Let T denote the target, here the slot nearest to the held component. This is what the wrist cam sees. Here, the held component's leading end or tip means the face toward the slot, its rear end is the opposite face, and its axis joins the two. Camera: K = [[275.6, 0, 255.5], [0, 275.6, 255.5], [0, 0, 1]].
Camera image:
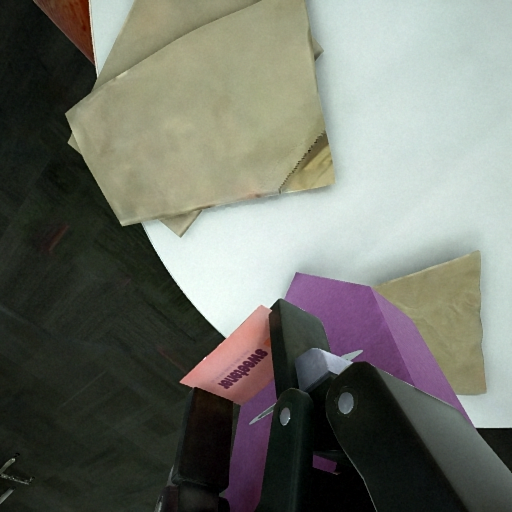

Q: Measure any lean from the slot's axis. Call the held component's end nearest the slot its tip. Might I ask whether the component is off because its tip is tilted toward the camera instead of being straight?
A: No
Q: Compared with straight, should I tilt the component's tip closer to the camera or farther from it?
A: Closer to the camera.
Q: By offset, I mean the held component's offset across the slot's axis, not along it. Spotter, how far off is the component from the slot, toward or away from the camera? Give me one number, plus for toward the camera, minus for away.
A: +4.5 mm
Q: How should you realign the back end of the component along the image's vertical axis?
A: Tilt it up
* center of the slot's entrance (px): (297, 392)
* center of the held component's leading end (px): (278, 376)
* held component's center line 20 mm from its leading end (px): (241, 360)
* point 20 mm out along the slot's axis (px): (265, 370)
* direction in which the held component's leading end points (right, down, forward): [0.82, 0.48, 0.31]
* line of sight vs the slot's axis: 58.1 degrees
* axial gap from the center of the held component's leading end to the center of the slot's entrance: 15.0 mm
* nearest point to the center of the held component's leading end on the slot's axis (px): (273, 376)
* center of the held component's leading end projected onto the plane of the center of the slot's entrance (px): (303, 392)
